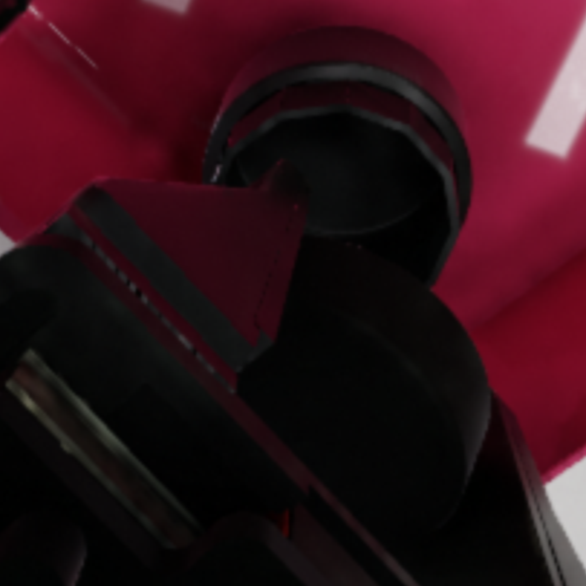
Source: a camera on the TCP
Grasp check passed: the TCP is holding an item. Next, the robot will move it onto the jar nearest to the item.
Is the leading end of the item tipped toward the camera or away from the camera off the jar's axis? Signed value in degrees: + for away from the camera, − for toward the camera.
-10
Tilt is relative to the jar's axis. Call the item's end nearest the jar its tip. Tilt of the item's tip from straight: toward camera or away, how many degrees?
Toward, 10°
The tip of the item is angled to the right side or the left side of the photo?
It is angled to the right side.
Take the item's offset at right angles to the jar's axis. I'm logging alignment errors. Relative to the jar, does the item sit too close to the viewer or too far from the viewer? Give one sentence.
It sits too far from the viewer.
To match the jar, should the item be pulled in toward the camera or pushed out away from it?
Pulled in
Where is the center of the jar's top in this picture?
[333, 219]
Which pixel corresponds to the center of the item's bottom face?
[340, 361]
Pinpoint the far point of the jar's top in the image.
[322, 326]
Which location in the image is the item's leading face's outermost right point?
[490, 417]
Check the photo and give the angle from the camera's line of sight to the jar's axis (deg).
32 degrees
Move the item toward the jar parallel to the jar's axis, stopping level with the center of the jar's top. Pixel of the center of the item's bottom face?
[346, 289]
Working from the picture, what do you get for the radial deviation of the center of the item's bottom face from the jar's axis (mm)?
14 mm
